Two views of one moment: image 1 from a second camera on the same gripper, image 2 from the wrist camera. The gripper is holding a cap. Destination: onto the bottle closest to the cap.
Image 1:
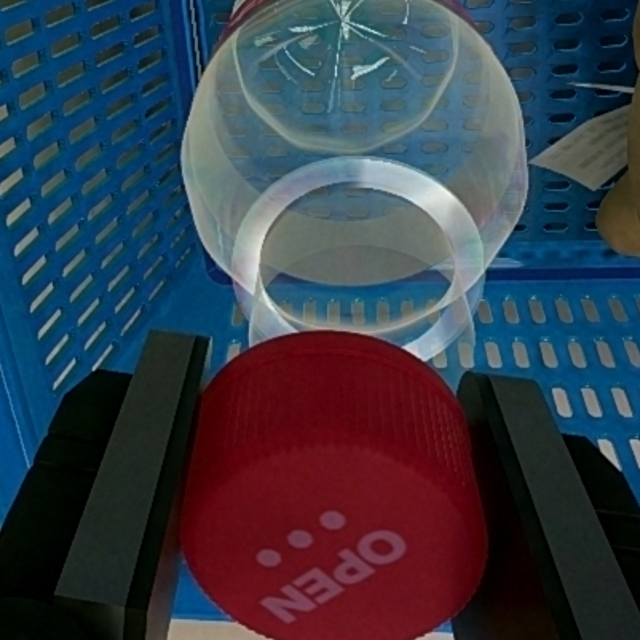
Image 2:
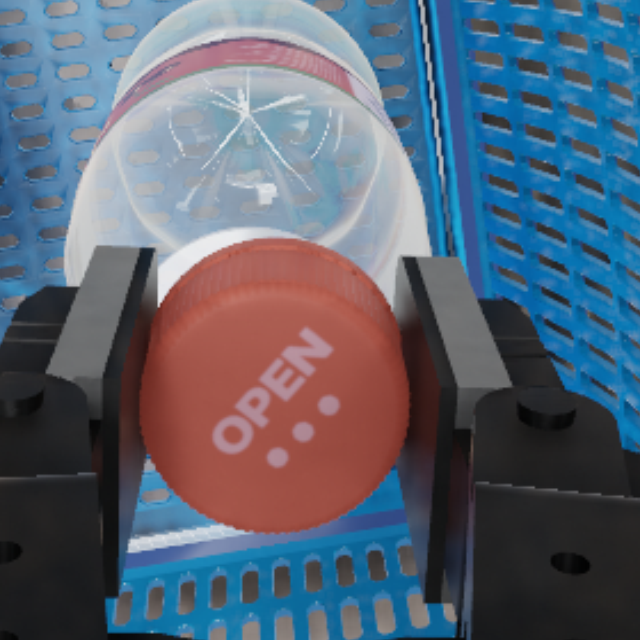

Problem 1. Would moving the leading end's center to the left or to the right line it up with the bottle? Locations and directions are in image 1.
Right

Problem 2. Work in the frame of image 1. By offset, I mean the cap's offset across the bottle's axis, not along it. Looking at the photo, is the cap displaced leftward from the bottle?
Yes

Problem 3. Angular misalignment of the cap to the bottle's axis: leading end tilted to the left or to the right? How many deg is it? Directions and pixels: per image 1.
Left, 1°

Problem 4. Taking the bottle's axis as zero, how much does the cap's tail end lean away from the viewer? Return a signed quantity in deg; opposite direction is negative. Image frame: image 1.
1

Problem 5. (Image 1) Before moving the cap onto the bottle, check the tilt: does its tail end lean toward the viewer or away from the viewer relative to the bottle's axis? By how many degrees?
Away, 1°

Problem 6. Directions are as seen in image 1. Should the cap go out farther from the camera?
No
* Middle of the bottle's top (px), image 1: (355, 275)
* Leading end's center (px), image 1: (328, 440)
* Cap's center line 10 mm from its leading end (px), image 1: (329, 514)
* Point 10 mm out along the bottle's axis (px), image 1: (358, 319)
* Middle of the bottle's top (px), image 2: (250, 348)
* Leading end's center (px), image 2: (274, 359)
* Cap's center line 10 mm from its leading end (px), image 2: (275, 395)
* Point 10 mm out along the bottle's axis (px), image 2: (250, 379)
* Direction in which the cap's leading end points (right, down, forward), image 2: [-0.05, -0.21, 0.98]
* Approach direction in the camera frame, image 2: [-0.07, -0.23, 0.97]
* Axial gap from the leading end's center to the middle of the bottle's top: 22.3 mm
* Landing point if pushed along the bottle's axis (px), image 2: (271, 292)
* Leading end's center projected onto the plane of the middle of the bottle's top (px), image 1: (328, 322)
